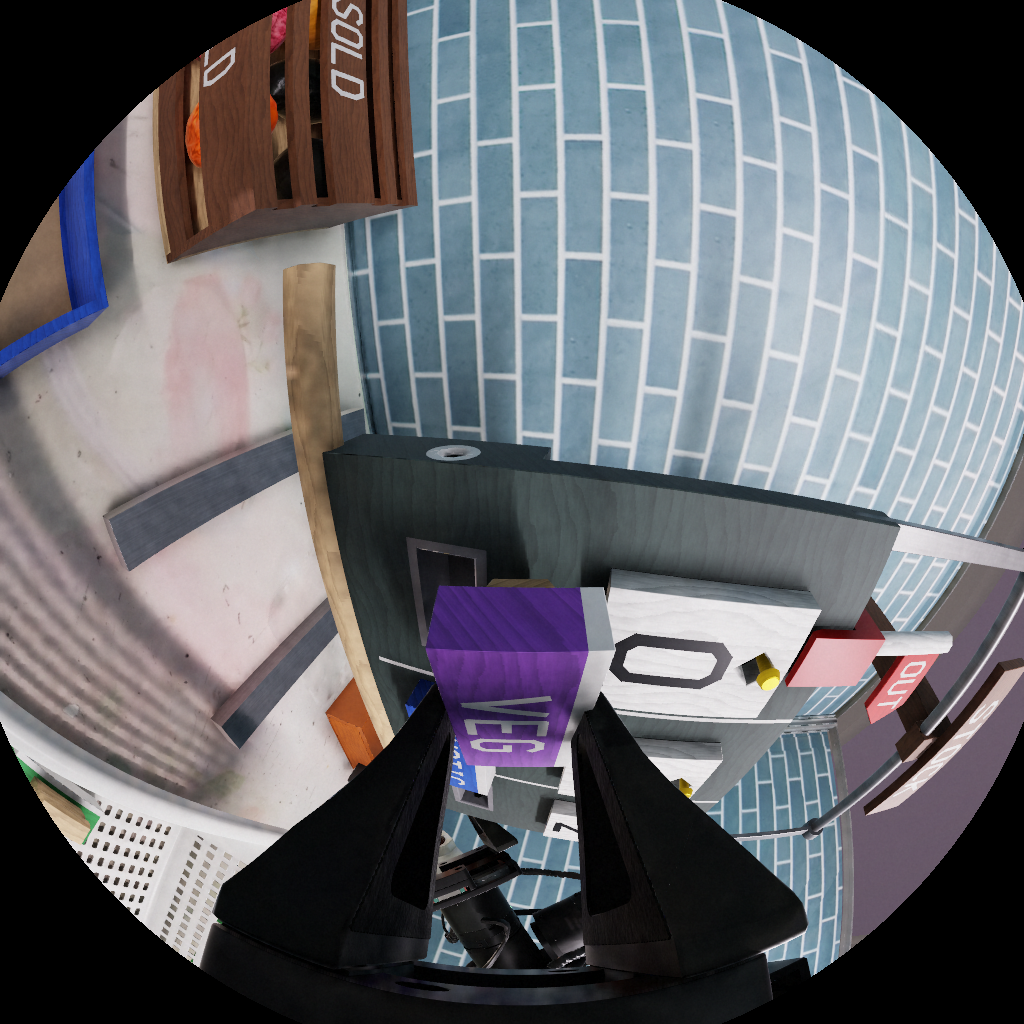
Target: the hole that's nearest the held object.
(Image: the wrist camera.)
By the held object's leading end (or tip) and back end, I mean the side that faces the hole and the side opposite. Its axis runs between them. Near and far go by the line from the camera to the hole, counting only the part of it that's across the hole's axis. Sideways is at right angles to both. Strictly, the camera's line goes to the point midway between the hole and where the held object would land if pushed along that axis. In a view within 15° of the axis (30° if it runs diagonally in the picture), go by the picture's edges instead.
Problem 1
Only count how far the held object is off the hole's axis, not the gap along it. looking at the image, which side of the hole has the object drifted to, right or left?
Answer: right

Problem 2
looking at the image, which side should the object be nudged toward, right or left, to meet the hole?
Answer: left

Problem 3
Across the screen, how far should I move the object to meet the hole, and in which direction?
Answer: 23 mm to the left

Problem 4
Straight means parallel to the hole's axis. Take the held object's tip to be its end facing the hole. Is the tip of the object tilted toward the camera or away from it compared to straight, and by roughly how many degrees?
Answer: Toward the camera, 5°

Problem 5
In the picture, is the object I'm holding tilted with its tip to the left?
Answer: Yes

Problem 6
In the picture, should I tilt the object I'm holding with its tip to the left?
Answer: No

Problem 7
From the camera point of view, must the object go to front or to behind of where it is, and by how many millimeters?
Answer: To behind, 16 mm
